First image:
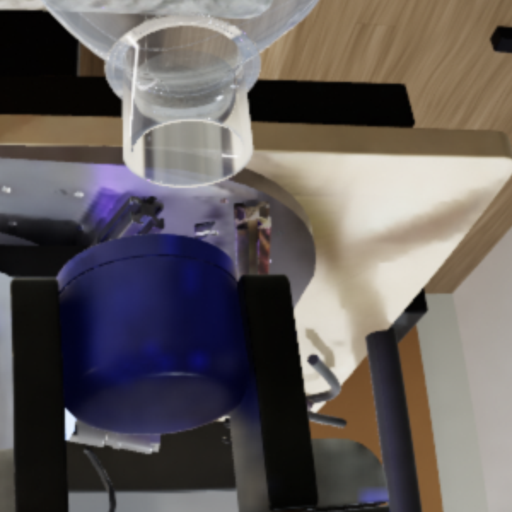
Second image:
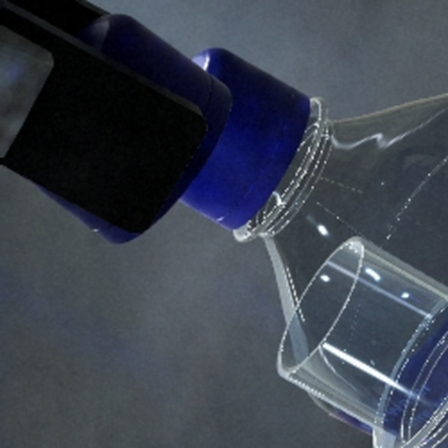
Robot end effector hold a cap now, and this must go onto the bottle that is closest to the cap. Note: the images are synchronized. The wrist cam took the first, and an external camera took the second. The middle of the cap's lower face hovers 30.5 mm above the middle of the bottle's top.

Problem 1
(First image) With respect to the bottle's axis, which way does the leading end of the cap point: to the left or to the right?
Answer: Left
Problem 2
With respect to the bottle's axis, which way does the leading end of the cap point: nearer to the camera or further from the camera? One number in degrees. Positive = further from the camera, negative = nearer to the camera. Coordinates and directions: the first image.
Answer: 7
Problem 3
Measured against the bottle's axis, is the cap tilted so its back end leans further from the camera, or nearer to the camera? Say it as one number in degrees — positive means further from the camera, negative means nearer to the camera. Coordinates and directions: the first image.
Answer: -7
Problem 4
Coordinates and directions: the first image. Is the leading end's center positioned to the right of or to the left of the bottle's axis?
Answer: Left
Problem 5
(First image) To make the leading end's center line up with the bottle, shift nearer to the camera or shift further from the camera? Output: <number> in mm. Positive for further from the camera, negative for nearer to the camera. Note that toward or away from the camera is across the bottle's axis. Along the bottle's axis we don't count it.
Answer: 7.1
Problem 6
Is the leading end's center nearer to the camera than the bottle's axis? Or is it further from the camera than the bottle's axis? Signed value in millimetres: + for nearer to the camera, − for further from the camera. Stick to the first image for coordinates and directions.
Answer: 7.1
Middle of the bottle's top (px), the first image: [187, 153]
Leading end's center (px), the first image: [146, 284]
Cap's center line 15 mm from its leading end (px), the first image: [153, 365]
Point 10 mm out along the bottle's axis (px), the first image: [190, 198]
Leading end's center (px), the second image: [169, 165]
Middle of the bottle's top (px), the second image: [321, 306]
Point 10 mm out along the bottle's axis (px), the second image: [267, 276]
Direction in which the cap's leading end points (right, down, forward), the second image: [0.73, 0.57, 0.38]
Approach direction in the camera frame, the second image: [0.81, 0.48, 0.33]
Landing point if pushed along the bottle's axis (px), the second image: [332, 258]
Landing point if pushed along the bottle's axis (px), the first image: [143, 134]
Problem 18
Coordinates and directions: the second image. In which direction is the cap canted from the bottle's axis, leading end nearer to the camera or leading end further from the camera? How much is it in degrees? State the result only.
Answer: Further, 4°
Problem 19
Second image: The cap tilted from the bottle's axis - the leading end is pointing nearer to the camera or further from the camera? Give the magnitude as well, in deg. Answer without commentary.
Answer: Further, 4°
